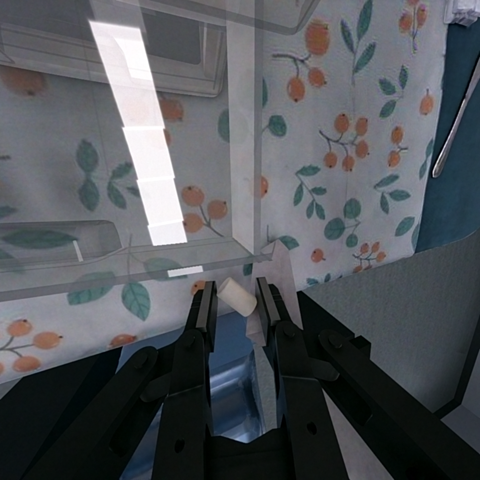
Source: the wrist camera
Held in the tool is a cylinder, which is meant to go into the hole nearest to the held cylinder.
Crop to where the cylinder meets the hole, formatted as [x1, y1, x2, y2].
[200, 260, 300, 360]
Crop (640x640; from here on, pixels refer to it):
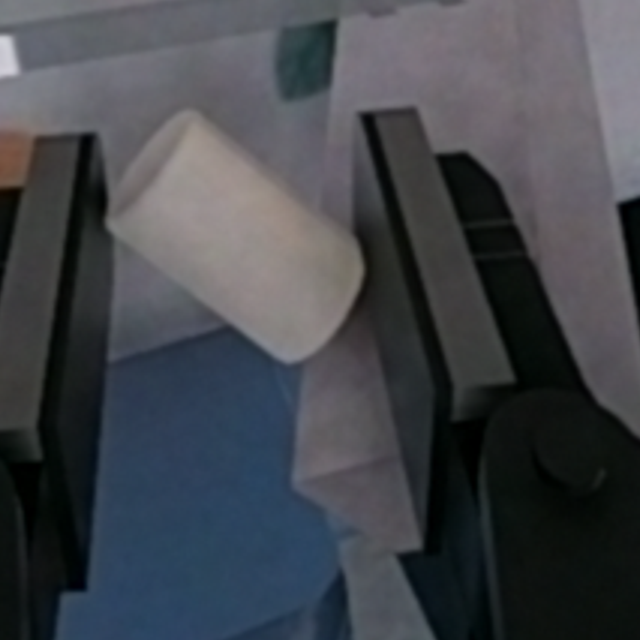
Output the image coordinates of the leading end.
(321, 300)
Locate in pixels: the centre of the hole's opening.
(397, 296)
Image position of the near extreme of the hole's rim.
(441, 326)
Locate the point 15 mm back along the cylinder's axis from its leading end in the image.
(225, 225)
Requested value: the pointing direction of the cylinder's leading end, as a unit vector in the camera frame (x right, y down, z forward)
[0.76, 0.64, 0.12]
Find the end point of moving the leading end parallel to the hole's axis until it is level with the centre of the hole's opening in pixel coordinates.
(373, 338)
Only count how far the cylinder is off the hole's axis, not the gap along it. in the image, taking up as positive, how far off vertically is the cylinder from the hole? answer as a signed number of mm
-5.7 mm
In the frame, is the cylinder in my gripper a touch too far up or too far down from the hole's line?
down
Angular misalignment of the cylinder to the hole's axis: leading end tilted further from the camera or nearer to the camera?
Nearer
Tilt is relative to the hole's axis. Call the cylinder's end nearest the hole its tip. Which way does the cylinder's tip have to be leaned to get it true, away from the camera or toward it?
Away
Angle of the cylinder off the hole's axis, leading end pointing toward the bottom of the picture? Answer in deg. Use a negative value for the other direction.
1
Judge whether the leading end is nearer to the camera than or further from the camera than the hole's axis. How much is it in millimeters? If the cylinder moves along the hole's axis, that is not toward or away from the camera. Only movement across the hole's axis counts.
0.1 mm nearer
